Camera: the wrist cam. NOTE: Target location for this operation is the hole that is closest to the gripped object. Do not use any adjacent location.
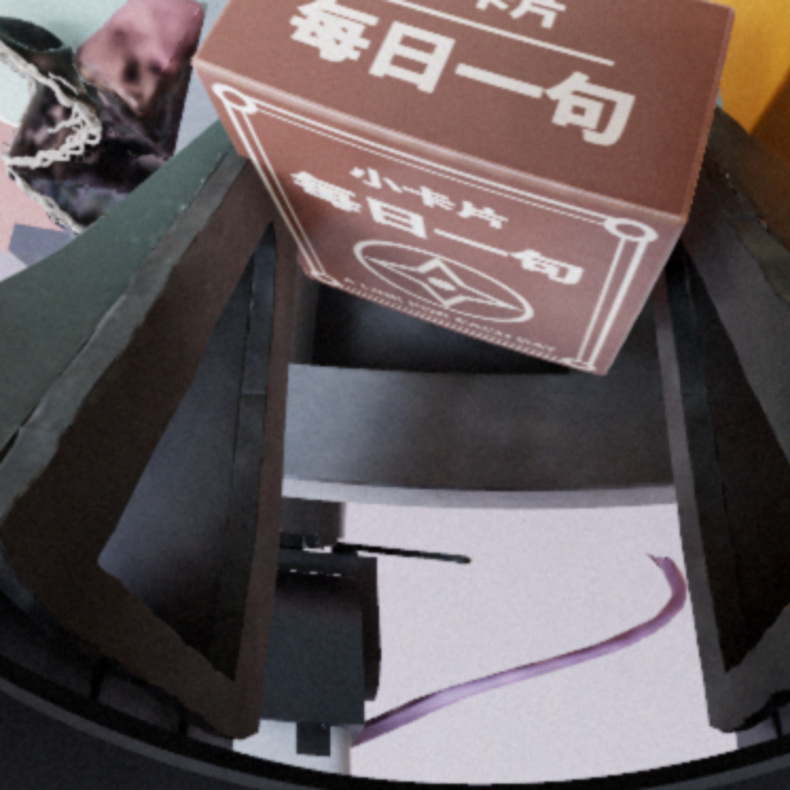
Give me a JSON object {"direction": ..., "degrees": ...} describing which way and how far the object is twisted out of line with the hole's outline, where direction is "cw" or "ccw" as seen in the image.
{"direction": "cw", "degrees": 18.3}
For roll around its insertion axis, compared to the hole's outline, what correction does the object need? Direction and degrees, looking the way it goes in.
Counterclockwise 18.3°
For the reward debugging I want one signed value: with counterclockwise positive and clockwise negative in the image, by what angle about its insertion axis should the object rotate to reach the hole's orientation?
18.3°
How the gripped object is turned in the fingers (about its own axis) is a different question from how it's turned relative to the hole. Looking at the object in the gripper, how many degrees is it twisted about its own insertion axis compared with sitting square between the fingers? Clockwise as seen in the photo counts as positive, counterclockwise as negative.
20.5°
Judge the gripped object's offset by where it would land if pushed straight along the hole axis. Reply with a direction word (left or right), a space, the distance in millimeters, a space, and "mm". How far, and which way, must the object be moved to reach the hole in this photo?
left 7.3 mm
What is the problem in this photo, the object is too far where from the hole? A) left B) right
B
